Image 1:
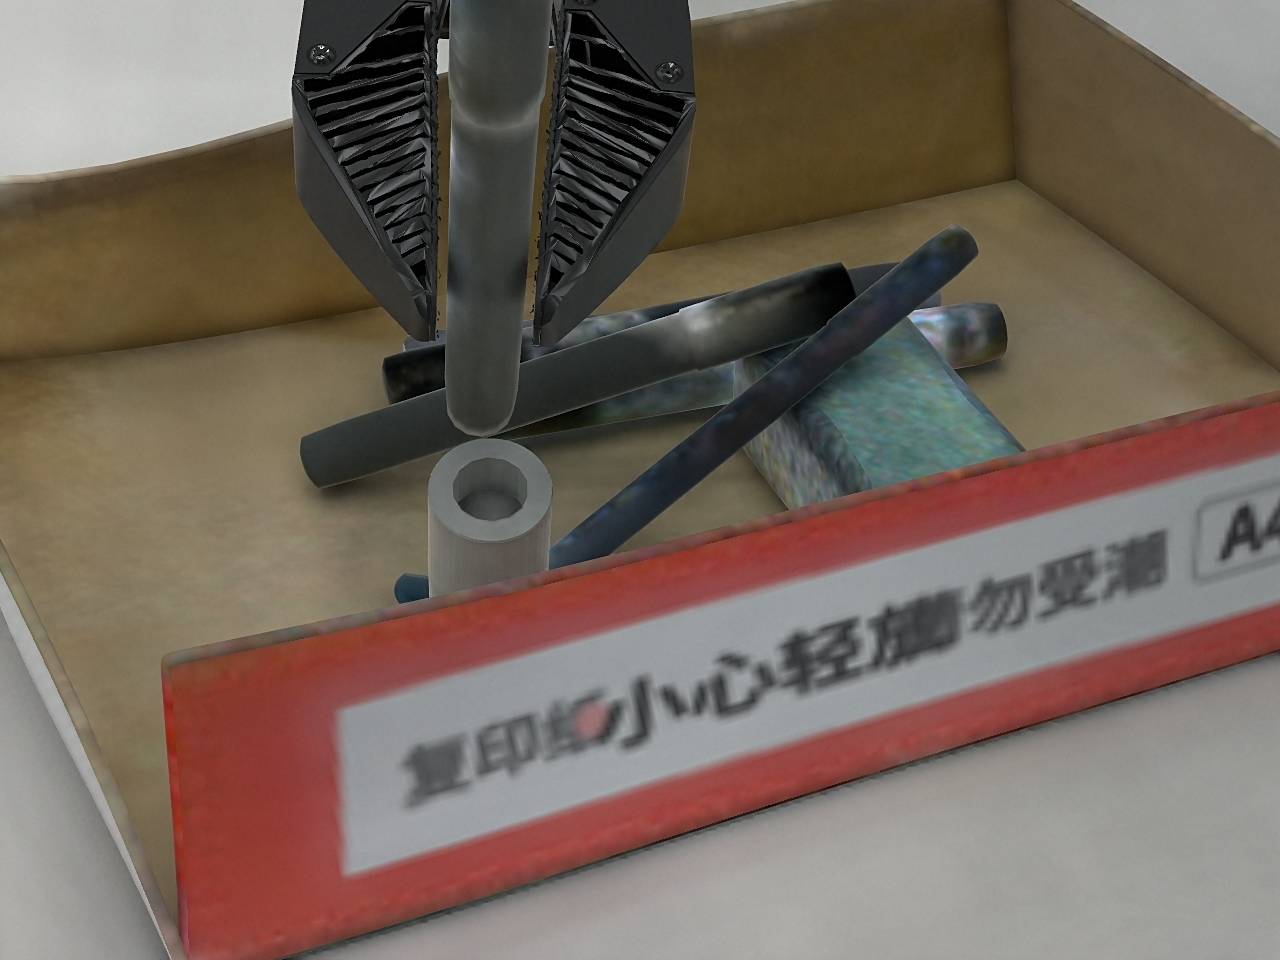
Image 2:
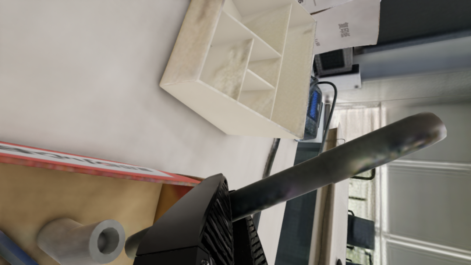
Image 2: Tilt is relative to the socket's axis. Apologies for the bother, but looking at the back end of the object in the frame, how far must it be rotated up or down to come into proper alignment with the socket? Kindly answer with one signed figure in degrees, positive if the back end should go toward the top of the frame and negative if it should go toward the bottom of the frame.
-9°
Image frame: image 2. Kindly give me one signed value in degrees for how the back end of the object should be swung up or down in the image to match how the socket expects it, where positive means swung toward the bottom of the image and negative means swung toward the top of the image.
+9°
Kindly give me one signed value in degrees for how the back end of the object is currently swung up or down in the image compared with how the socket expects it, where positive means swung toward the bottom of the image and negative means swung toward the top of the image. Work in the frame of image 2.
-9°
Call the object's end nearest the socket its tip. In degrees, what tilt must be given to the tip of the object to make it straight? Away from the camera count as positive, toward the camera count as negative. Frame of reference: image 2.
+3°
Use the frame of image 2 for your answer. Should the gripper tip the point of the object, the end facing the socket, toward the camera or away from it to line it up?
Away from it
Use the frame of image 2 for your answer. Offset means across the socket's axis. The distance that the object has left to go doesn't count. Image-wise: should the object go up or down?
Up
